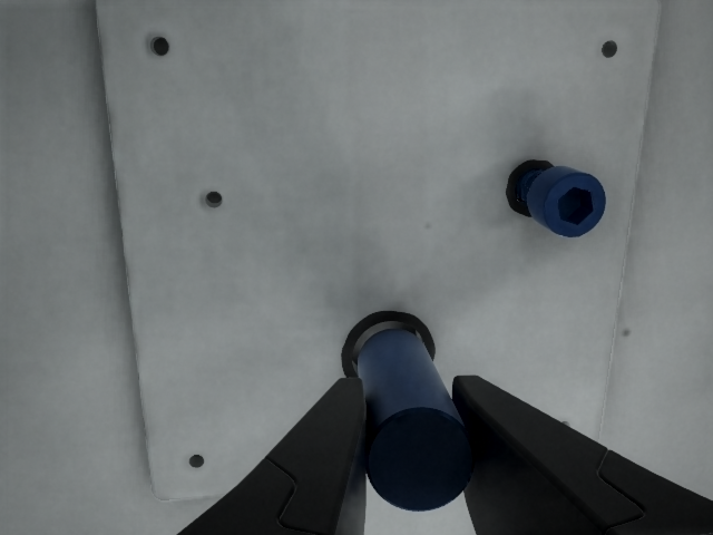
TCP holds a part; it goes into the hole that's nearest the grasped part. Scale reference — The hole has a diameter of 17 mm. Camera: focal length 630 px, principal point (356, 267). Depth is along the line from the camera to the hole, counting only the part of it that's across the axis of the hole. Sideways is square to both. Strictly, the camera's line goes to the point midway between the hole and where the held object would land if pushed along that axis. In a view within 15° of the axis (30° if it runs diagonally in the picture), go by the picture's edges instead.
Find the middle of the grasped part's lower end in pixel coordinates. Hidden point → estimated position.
(393, 362)
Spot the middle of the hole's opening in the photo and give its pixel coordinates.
(388, 355)
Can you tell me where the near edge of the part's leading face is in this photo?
(378, 331)
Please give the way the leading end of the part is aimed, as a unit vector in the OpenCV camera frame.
[-0.02, -0.13, 0.99]
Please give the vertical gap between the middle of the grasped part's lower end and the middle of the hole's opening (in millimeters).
4.0 mm
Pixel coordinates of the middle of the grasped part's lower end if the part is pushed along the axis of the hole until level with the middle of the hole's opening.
(389, 355)
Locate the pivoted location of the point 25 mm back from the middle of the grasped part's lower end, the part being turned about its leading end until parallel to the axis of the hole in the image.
(422, 423)
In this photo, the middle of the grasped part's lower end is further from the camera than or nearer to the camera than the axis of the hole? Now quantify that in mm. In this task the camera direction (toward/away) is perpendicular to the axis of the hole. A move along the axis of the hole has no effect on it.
Nearer, 0.1 mm
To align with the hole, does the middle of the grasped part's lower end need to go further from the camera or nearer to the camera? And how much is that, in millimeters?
Further, 0.1 mm
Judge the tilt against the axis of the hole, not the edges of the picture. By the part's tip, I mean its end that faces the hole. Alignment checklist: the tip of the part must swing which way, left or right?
left
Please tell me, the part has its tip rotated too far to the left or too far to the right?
Too far to the right.
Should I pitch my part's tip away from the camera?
No.
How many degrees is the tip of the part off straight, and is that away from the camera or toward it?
13°, away from the camera
